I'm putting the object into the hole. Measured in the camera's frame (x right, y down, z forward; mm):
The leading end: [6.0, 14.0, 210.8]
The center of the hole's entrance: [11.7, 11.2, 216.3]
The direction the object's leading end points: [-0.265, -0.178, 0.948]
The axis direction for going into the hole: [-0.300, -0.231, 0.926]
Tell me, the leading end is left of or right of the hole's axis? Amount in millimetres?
7.3 mm left
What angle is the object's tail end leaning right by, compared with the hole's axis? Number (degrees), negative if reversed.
-2
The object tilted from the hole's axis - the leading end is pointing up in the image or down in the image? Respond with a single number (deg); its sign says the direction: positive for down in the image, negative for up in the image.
3
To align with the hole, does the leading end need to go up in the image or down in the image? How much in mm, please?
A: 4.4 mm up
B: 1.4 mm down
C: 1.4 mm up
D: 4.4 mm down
C
